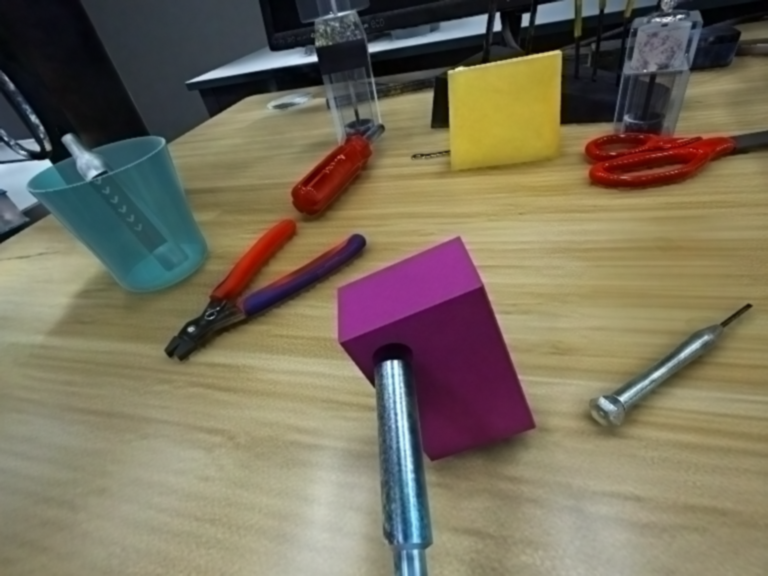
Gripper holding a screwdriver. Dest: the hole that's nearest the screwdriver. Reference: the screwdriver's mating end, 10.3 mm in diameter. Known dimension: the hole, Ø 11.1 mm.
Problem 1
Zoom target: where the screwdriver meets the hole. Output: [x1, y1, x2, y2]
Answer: [300, 330, 510, 540]
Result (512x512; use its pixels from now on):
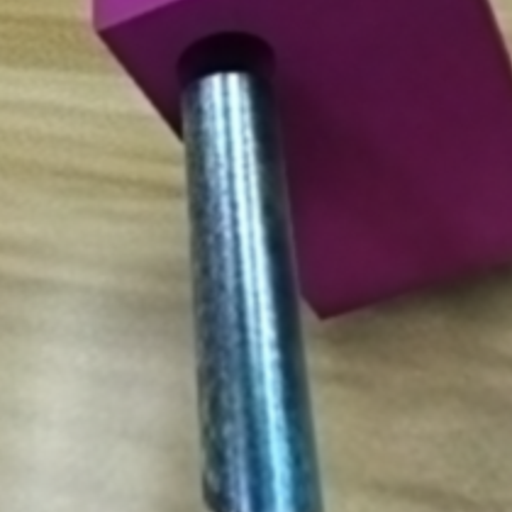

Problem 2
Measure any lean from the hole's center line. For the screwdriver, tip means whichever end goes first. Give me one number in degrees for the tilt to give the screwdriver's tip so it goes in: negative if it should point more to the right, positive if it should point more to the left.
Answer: +4°

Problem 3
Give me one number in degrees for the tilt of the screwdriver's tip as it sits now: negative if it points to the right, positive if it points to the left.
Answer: -4°

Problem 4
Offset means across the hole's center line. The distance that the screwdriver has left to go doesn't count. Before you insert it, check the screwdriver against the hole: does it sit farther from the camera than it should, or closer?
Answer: Farther

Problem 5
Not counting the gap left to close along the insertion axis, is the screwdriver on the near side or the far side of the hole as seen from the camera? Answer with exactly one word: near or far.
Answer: far

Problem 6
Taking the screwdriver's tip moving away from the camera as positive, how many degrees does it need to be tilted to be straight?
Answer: 15°

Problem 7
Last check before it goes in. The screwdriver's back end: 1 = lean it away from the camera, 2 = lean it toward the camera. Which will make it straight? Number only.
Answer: 2
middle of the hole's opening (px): [226, 67]
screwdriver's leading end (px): [228, 90]
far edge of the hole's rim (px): [231, 100]
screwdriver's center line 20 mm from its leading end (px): [244, 279]
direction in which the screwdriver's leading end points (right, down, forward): [-0.06, -0.80, 0.59]
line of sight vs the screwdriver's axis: 65°
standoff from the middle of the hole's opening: 1.4 mm
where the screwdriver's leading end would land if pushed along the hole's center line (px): [226, 80]
